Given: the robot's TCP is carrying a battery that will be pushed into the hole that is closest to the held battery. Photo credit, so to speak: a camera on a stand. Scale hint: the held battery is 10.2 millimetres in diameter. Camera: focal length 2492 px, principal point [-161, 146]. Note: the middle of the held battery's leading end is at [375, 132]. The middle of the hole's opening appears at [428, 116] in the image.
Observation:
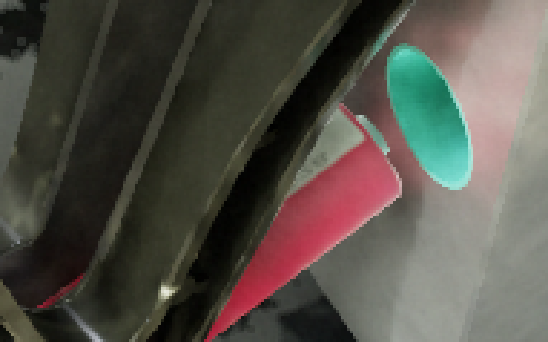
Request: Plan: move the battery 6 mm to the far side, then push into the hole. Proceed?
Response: No. That move goes the wrong way. Swing the battery's rear end 15 deg toward the top of the picture and 13 deg to the near side, pivoting on its leading end. Move the battery 6 mm to the near side. Then push it straight in.

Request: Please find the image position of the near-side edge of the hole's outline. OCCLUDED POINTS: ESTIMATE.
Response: [456, 105]

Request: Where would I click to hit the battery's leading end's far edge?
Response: [363, 134]

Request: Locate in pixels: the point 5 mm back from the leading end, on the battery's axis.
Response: [324, 171]

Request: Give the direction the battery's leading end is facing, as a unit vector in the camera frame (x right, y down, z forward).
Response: [0.80, -0.61, -0.01]

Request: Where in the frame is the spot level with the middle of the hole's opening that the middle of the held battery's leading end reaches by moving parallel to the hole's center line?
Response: [395, 124]
